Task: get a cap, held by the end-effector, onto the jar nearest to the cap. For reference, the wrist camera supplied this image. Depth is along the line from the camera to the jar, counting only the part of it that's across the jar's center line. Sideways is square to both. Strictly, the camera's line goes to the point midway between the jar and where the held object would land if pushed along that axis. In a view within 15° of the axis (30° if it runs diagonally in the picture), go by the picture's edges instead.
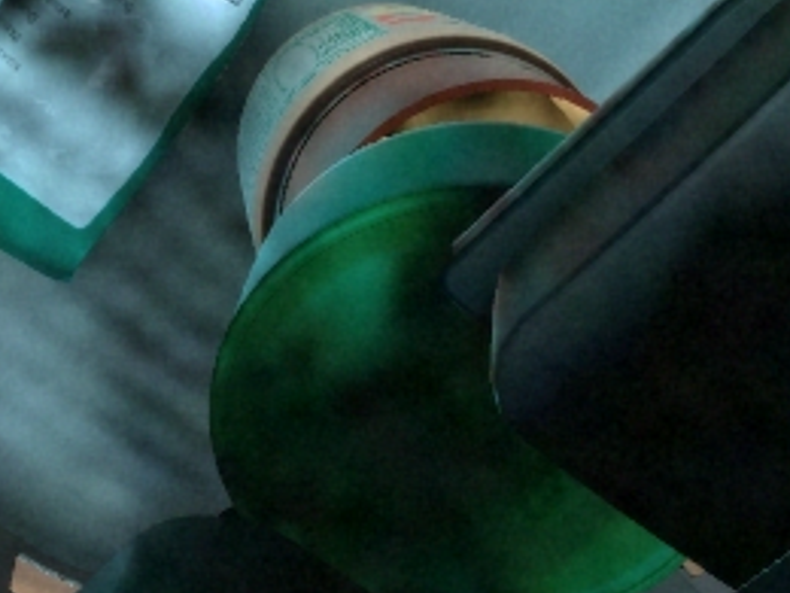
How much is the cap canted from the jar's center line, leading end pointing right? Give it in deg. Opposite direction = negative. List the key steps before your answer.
Leading end at [480, 351]
20 mm back along its center line: [487, 431]
If it were straight, that would be at [535, 422]
The difference has a component of 42.2 px left
At about 8.22 px/mm, that's 42.2 / 8.22 = 5.1 mm
Its tail end leans asin(5.1 / 20) = 15° that way, so its leading end points right
Answer: 15
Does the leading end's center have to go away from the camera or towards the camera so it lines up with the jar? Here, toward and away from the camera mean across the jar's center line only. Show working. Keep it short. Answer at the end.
Leading end at [480, 351], jar at [495, 271]
Gap along the axis ≈ 12.0 mm
Pushed straight on, it lands at [454, 316]
Its miss has a component of 8.4 px away from the camera
Scale that way ≈ 5.72 px/mm
Offset = 8.4 / 5.72 = 1.5 mm
Answer: towards
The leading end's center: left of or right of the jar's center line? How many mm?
left, 9.1 mm
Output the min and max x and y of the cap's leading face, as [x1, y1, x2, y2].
[244, 120, 714, 531]
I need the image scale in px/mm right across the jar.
6.6
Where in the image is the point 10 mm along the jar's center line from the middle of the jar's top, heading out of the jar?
[520, 297]
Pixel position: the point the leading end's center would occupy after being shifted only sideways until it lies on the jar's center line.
[525, 302]
